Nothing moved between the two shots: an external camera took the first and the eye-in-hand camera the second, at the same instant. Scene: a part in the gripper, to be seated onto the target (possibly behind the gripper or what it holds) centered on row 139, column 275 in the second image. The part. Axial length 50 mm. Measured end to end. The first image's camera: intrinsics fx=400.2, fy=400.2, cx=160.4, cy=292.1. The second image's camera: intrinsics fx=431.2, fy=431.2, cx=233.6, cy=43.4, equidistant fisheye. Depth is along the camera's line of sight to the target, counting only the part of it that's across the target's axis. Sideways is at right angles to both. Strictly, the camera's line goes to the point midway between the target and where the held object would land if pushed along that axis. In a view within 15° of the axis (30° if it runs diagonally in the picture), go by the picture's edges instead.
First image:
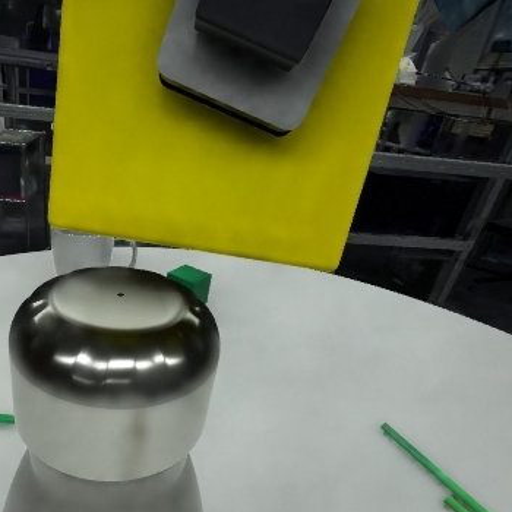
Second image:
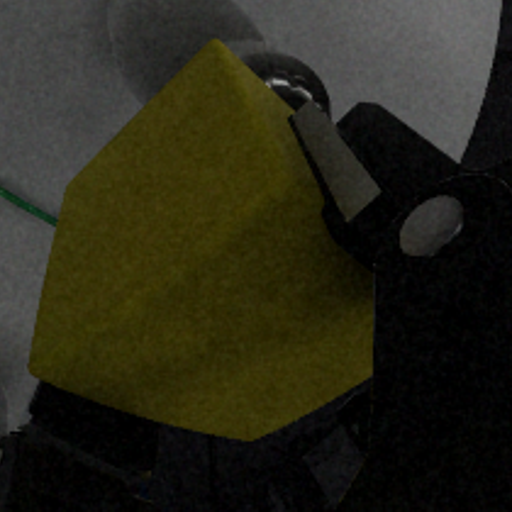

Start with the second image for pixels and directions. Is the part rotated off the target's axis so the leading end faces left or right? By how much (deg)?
right, 9 deg
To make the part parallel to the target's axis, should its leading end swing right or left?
left
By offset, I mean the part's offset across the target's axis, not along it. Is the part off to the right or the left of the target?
It's off to the left.
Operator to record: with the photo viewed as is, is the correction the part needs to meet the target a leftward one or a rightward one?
Rightward
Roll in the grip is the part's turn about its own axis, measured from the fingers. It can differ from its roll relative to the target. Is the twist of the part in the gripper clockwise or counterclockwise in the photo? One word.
counterclockwise
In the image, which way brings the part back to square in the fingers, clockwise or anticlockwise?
clockwise
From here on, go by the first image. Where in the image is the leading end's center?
[188, 228]
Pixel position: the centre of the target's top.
[121, 294]
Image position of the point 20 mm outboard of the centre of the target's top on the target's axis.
[128, 194]
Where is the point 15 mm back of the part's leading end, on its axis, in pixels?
[200, 158]
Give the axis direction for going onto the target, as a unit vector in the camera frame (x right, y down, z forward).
[-0.11, 0.88, 0.46]
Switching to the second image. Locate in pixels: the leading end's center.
[213, 179]
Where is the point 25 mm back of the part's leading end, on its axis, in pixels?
[232, 252]
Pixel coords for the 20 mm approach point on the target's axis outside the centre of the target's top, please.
[310, 173]
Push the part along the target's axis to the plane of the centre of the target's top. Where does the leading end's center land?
[202, 160]
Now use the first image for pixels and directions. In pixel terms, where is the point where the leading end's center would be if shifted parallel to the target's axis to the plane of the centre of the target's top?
[182, 269]
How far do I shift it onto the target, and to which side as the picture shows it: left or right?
12 mm to the left
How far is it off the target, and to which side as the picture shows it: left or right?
12 mm to the right
